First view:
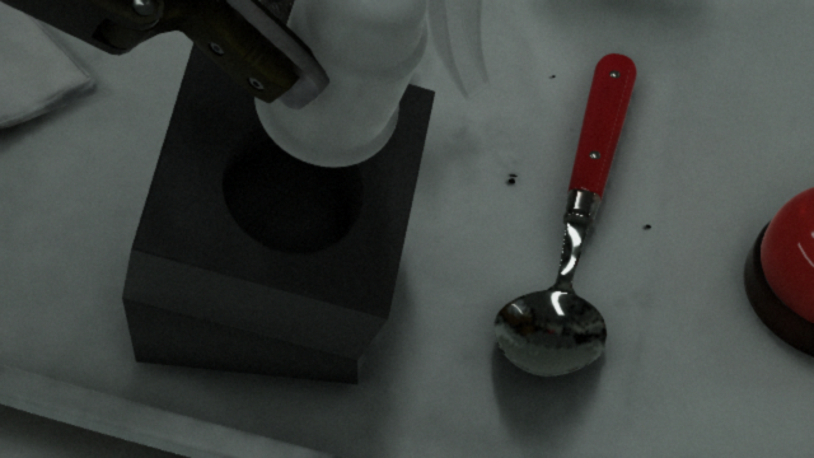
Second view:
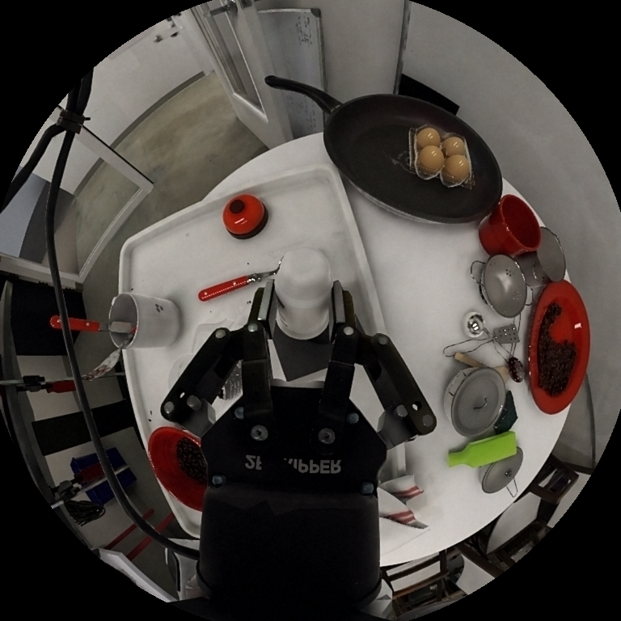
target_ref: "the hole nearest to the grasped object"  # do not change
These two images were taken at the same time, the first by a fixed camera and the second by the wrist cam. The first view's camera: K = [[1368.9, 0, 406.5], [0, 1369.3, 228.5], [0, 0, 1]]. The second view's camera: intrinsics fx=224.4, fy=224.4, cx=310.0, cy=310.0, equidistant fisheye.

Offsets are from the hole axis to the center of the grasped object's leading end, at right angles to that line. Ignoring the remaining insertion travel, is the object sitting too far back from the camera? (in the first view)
Yes.
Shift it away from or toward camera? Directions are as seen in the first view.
Toward
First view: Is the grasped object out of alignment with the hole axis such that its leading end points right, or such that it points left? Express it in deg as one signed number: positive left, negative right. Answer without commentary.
0
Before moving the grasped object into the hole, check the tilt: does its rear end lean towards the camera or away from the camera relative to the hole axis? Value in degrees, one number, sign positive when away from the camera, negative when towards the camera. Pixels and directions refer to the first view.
-1
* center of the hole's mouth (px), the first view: (293, 186)
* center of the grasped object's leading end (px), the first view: (327, 100)
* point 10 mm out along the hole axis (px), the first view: (299, 174)
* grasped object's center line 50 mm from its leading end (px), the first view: (362, 20)
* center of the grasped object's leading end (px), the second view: (302, 313)
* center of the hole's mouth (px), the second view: (321, 321)
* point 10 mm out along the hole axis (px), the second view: (322, 317)
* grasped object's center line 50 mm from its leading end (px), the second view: (304, 280)
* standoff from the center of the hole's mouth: 27 mm
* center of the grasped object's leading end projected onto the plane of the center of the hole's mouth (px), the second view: (302, 326)
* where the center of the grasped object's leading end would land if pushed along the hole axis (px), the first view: (310, 138)
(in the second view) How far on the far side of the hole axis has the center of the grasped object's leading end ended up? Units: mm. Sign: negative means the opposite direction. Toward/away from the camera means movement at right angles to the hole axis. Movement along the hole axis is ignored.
-7
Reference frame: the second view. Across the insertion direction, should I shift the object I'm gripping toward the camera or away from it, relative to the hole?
I should shift it away from the camera.
